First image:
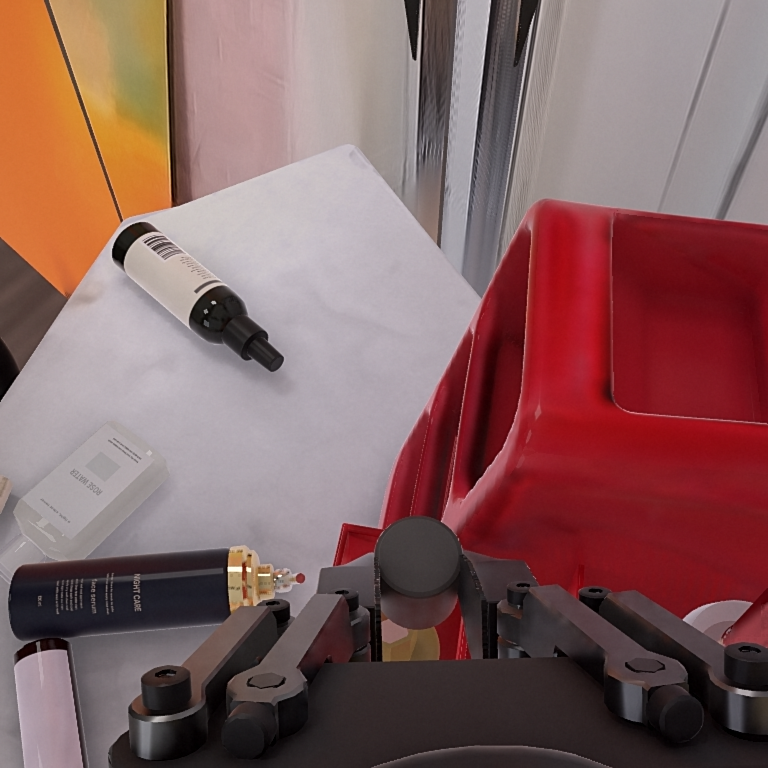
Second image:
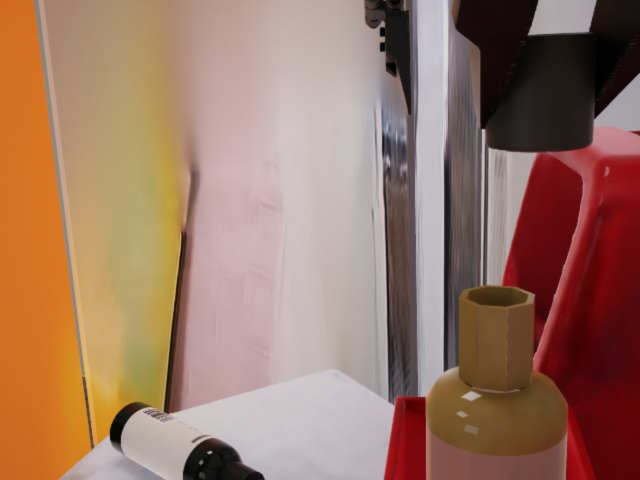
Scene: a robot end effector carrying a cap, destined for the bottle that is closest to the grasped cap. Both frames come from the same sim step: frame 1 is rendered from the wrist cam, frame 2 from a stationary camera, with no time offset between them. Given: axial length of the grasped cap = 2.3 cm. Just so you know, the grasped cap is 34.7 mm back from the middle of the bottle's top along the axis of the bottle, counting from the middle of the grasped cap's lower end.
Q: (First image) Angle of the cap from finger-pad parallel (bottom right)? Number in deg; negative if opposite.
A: 0

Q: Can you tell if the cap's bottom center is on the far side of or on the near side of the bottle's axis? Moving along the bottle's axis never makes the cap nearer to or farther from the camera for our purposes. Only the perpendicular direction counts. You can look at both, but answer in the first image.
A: near side

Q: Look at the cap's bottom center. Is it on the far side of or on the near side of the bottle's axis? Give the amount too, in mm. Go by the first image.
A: near side, 4 mm

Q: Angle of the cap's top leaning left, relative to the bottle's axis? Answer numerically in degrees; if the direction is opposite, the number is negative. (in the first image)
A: 0
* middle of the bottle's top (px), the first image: [388, 619]
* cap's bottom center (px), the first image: [416, 590]
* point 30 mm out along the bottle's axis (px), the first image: [388, 581]
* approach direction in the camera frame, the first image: [0.00, 0.57, 0.82]
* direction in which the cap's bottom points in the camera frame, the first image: [0.01, 0.58, 0.82]
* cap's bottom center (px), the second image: [538, 146]
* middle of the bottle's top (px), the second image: [496, 296]
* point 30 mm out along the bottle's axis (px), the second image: [498, 166]
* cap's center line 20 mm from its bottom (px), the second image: [540, 49]
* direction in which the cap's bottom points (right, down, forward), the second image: [0.05, 0.97, 0.24]
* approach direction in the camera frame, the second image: [0.04, 0.97, 0.24]
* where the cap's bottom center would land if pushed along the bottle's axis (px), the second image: [534, 301]
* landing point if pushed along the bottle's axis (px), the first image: [413, 635]

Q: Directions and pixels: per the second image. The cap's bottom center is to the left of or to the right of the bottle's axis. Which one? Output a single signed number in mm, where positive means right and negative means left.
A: 8
